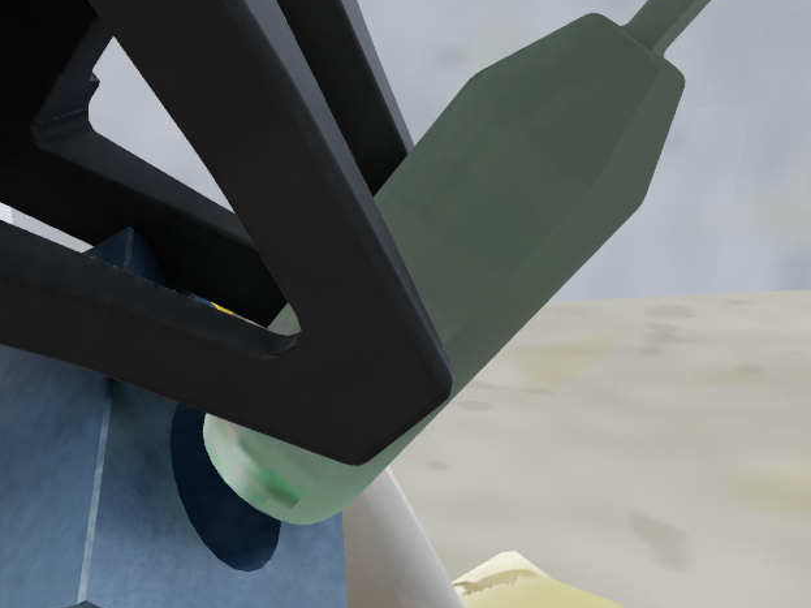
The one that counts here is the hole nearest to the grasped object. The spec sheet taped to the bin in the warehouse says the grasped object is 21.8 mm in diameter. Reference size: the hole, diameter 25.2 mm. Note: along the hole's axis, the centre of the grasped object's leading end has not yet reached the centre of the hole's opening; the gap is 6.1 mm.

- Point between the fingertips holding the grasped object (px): (422, 384)
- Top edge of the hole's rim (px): (199, 386)
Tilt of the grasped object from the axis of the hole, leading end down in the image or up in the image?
Down
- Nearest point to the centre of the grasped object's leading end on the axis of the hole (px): (268, 464)
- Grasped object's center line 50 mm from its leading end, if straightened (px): (707, 320)
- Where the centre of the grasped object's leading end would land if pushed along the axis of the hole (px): (229, 475)
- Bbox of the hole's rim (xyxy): [170, 386, 280, 572]
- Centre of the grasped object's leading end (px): (268, 462)
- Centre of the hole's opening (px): (229, 477)
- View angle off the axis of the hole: 60 degrees
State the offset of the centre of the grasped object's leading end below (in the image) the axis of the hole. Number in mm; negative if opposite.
0
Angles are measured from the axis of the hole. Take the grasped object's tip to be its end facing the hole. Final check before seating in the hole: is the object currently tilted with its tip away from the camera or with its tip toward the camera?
It is tilted with its tip 10° away from the camera.
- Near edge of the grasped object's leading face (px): (221, 483)
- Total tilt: 27 degrees
